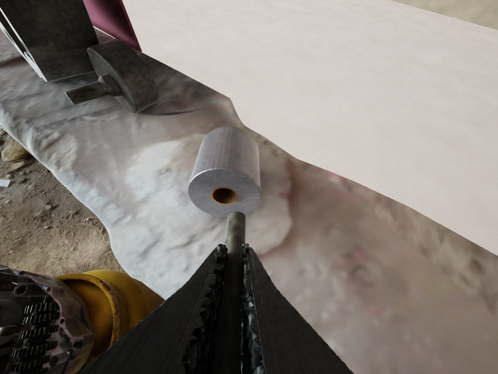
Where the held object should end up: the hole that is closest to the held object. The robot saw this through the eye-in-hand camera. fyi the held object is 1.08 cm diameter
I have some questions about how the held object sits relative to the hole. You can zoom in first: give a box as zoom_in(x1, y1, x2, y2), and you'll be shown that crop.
zoom_in(170, 150, 300, 280)
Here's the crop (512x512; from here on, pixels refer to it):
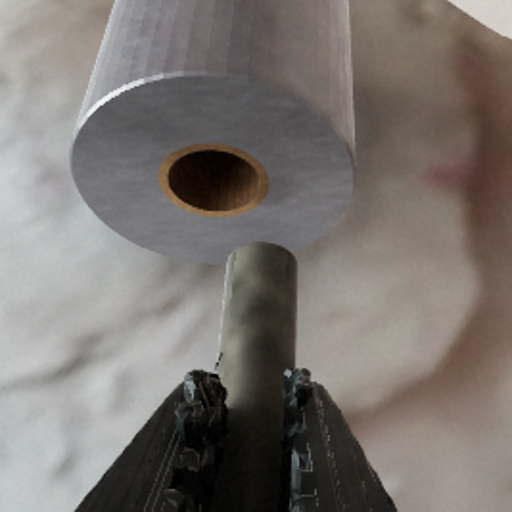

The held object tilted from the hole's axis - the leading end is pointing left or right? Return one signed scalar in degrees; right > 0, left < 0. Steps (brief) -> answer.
Leading end at (263, 262)
30 mm back along its center line: (250, 450)
If it were straight, that would be at (251, 454)
The difference has a component of 1.3 px left
At about 7.88 px/mm, that's 1.3 / 7.88 = 0.2 mm
Its back end leans asin(0.2 / 30) = 0° that way
Answer: 0

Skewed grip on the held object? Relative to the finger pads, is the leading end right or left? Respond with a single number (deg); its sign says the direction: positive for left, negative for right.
0

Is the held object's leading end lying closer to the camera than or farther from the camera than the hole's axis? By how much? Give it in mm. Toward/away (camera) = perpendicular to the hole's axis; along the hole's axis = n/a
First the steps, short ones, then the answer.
Leading end at (263, 262), hole at (214, 182)
Gap along the axis ≈ 15.3 mm
Pushed straight in, it lands at (267, 187)
Its miss has a component of 0.9 px farther from the camera
Scale that way ≈ 3.95 px/mm
Offset = 0.9 / 3.95 = 0.2 mm
Answer: 0.2 mm farther

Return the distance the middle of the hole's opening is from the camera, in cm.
13.2 cm

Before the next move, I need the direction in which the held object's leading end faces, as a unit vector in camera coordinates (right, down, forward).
[0.01, -0.69, 0.73]
